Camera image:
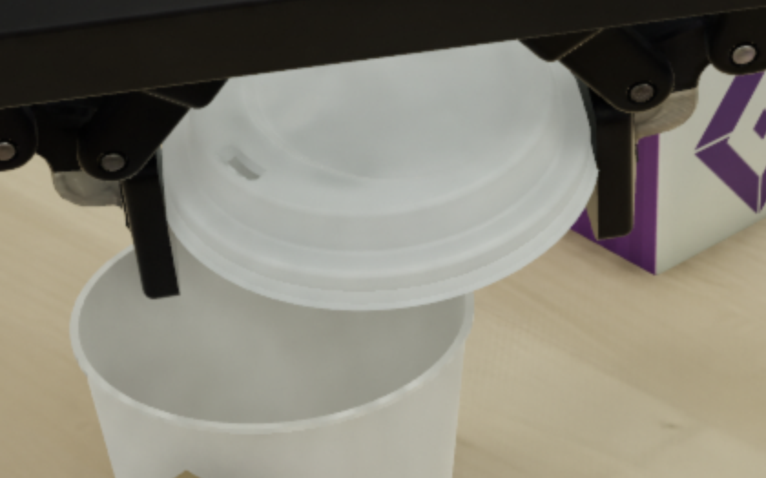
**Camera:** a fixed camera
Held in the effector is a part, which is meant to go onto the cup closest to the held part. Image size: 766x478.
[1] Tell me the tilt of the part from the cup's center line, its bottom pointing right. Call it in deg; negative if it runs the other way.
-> 2.2

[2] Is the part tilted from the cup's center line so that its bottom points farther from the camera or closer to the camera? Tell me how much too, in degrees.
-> Farther, 10.4°

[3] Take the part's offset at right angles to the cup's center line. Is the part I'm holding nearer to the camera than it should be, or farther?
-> It's farther than it should be.

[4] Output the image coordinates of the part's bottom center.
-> (377, 155)

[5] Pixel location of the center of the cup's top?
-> (272, 307)

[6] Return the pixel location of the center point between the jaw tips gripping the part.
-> (387, 265)

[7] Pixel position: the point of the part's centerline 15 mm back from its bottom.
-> (371, 93)

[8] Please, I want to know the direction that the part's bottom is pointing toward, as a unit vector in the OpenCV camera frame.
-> [0.07, 0.73, 0.68]

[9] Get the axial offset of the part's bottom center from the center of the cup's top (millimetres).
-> 24 mm

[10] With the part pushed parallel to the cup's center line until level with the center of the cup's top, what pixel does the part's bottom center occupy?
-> (383, 265)

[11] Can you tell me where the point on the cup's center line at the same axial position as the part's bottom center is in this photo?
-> (262, 196)
